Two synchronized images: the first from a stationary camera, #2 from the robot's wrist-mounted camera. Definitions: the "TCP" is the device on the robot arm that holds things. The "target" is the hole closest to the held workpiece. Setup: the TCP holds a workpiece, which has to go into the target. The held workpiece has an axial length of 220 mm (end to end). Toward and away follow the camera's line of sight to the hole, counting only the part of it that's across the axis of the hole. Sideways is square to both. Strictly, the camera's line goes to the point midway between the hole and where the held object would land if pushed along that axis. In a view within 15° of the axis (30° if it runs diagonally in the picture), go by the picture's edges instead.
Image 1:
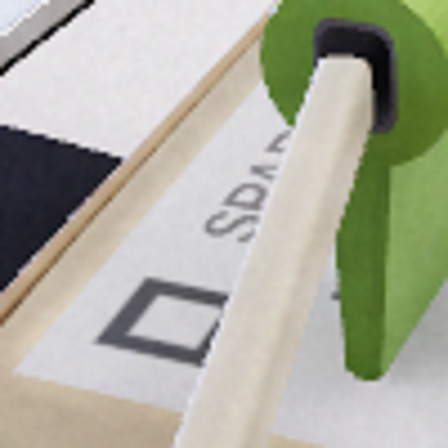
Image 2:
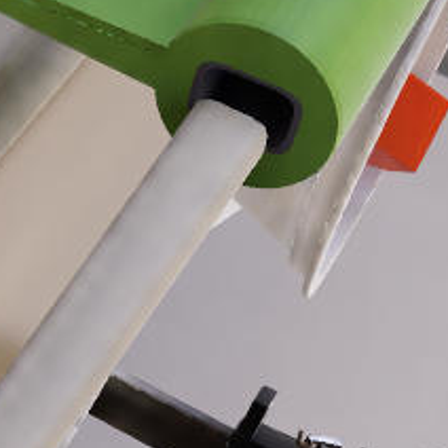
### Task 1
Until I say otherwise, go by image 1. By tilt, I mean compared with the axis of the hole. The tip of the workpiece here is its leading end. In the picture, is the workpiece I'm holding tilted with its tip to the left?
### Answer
Yes
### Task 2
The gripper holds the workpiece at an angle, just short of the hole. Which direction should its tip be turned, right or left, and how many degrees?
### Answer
Right, 11 degrees
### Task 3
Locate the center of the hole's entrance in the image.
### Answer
(355, 76)
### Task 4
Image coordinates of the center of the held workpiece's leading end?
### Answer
(346, 90)
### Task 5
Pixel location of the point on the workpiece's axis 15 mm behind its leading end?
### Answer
(298, 224)
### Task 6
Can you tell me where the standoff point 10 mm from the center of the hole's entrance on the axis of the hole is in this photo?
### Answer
(293, 150)
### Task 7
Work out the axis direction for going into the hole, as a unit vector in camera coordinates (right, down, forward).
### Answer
[0.45, -0.46, 0.77]
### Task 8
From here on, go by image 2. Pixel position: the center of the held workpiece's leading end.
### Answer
(232, 124)
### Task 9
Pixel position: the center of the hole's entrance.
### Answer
(243, 108)
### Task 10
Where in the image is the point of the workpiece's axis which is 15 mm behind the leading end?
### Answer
(126, 277)
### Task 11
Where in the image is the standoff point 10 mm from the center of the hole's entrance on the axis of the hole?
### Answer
(186, 189)
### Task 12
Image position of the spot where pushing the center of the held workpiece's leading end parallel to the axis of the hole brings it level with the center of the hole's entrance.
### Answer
(242, 109)
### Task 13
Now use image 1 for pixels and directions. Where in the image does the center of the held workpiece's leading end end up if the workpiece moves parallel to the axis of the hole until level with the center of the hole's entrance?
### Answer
(357, 77)
